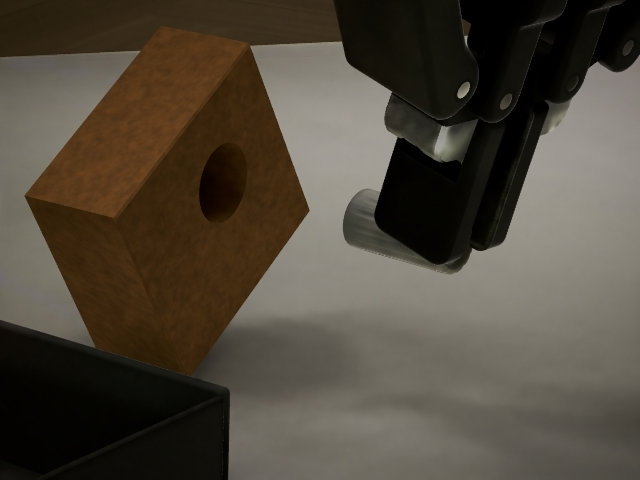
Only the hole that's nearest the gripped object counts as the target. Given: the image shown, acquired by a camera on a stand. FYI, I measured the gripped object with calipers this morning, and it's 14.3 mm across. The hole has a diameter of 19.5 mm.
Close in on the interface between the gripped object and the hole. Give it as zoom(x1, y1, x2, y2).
zoom(180, 70, 500, 390)
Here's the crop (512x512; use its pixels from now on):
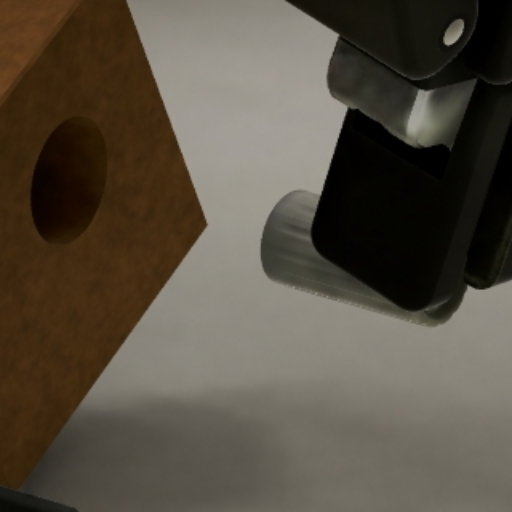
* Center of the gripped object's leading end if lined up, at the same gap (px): [248, 222]
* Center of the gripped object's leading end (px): [290, 236]
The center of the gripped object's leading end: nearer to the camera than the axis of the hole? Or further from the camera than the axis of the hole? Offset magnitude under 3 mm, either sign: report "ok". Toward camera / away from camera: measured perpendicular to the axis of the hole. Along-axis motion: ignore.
Further
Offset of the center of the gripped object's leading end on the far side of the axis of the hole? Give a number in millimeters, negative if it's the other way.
12.4
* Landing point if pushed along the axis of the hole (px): [112, 195]
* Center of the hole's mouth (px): [69, 181]
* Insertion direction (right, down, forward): [-0.83, -0.20, 0.51]
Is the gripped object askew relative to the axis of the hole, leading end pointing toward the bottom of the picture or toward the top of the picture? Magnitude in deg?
3° up
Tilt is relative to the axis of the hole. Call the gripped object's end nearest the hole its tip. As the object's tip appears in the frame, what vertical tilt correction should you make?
Tip tilted down
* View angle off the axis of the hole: 57°
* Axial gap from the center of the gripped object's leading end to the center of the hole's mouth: 31.5 mm
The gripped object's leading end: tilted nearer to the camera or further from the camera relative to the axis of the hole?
Further
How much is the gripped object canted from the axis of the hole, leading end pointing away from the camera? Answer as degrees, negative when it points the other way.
6
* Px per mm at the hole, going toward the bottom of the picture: 6.8
